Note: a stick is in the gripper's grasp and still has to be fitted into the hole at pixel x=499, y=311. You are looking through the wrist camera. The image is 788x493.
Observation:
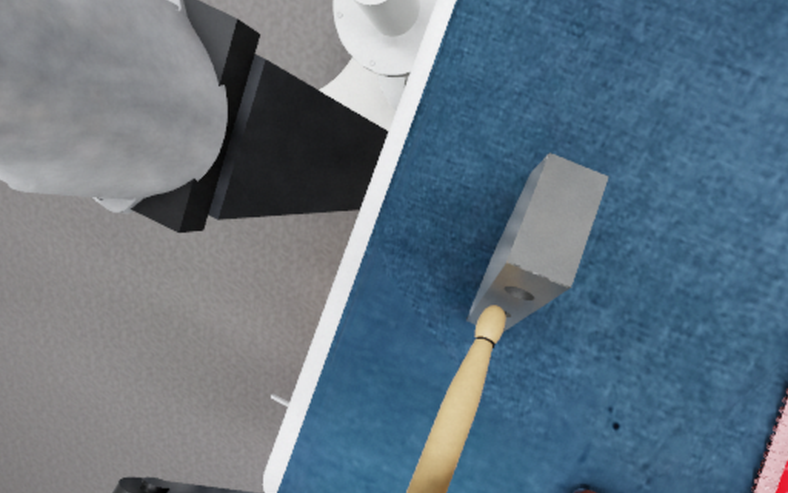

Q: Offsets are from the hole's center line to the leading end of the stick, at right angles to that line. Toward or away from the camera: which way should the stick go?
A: Away from the camera

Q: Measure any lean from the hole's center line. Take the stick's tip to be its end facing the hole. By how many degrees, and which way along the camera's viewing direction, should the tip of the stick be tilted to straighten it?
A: 14.8° toward the camera

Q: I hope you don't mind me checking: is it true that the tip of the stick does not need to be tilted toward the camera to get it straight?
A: No

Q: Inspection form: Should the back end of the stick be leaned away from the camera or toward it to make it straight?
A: The back end should be leaned 14.8° away from the camera.
